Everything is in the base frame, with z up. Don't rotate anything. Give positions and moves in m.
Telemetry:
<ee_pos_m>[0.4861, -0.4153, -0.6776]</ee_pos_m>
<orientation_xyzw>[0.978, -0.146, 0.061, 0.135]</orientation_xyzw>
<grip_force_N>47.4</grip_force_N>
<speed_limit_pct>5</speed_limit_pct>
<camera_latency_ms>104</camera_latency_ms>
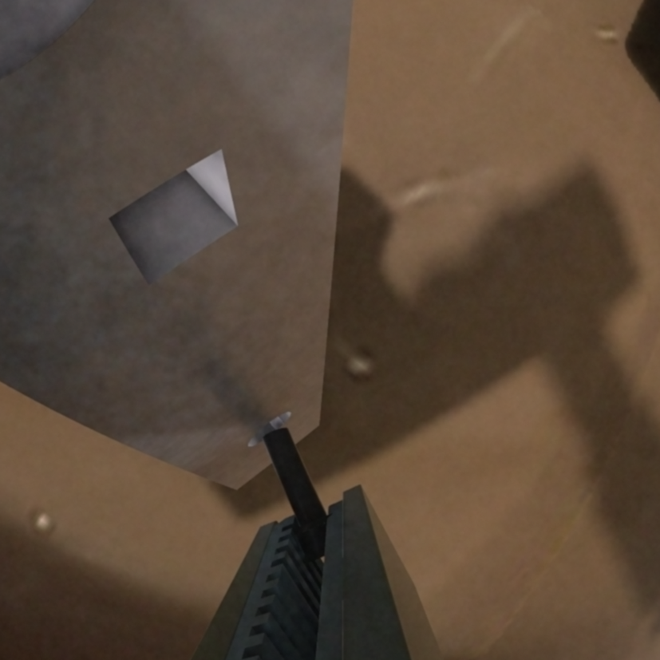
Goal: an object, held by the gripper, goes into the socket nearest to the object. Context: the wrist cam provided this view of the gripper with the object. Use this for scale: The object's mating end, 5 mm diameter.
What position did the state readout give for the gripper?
[0.4861, -0.4153, -0.6776]
